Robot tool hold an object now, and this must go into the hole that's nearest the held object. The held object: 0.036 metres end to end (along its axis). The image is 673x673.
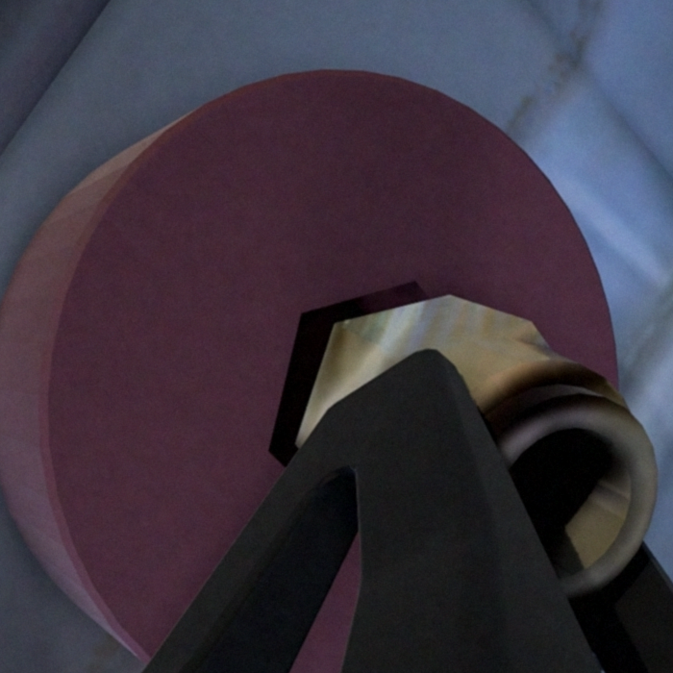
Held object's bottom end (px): (409, 410)
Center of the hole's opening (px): (386, 408)
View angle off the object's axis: 28°
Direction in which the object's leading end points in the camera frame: [-0.43, -0.26, 0.87]
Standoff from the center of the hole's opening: 6.0 mm
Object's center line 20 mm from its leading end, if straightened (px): (510, 420)
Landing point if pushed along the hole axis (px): (384, 408)
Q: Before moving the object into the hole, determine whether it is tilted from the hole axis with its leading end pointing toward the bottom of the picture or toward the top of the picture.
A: Up
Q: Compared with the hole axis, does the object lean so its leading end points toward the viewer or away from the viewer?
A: Away
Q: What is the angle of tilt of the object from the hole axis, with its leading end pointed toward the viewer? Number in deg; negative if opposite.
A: -7
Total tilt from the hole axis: 14°
